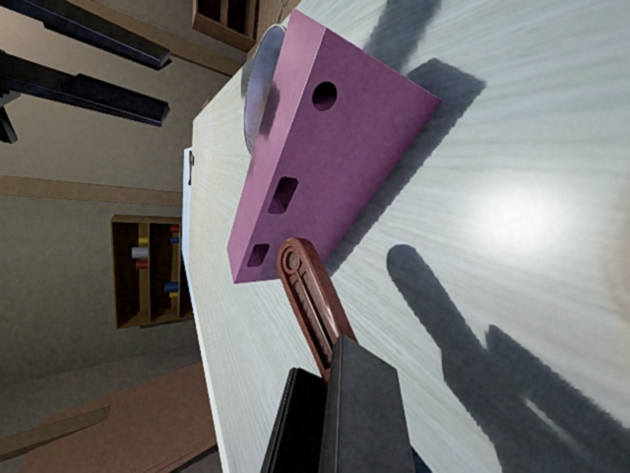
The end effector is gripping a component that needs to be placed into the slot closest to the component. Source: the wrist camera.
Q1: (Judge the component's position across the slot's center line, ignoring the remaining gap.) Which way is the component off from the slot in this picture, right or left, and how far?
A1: Left, 8.0 mm
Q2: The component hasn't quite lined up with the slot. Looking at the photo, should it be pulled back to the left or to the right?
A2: It should be pulled back to the right.
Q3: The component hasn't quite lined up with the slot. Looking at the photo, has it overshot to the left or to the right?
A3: It has overshot to the left.
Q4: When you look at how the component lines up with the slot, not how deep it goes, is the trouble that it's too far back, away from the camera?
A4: Yes
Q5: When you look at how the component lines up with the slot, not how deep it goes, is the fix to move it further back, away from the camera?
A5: No
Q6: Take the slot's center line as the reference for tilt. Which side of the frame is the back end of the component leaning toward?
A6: Right
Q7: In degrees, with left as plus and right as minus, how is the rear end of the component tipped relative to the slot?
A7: -2°
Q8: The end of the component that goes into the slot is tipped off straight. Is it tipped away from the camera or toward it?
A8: toward
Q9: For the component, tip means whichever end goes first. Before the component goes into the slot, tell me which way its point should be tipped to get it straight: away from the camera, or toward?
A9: Away
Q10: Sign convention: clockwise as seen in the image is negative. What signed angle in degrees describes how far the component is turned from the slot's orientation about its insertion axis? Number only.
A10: -12
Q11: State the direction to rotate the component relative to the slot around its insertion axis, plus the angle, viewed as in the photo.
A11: counterclockwise, 12°
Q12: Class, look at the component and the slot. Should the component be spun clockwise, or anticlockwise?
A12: anticlockwise
